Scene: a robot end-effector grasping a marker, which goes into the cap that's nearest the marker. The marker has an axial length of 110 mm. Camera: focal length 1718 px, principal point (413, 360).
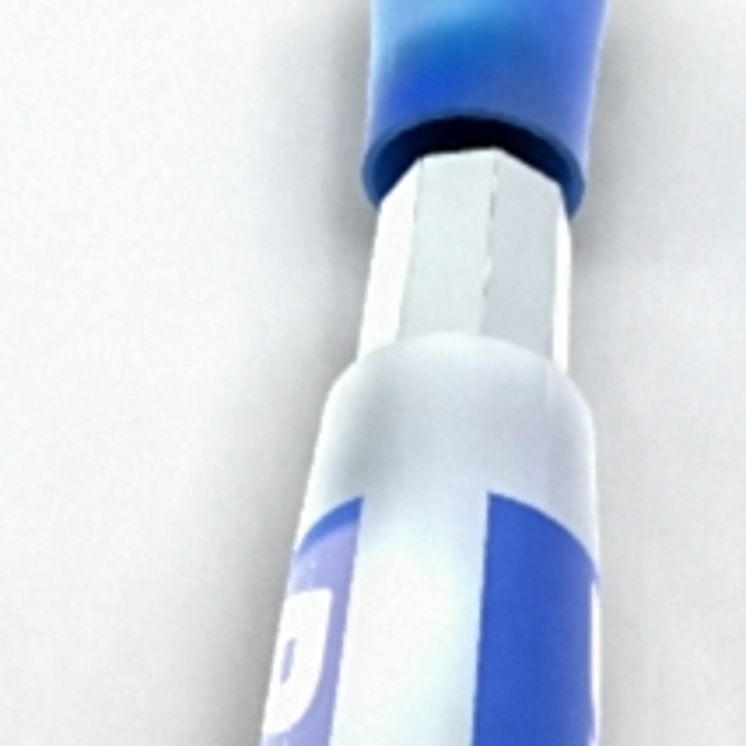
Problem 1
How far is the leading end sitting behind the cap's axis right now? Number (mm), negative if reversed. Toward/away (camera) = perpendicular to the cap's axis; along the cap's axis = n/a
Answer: -2.8

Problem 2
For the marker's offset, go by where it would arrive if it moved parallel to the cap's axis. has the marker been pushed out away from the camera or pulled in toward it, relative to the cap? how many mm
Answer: pulled in toward the camera, 2.8 mm

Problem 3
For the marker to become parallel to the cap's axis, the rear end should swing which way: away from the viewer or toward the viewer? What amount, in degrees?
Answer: Away, 11.9°

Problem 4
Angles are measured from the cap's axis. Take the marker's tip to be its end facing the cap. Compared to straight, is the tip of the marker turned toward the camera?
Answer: No
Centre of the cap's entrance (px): (472, 184)
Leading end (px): (476, 223)
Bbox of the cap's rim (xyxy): [373, 116, 573, 245]
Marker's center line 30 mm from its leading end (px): (444, 576)
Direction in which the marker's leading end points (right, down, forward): [0.08, -0.70, 0.71]
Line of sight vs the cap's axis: 50.9°
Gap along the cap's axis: 5.7 mm
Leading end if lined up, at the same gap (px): (466, 248)
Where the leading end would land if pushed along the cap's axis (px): (481, 159)
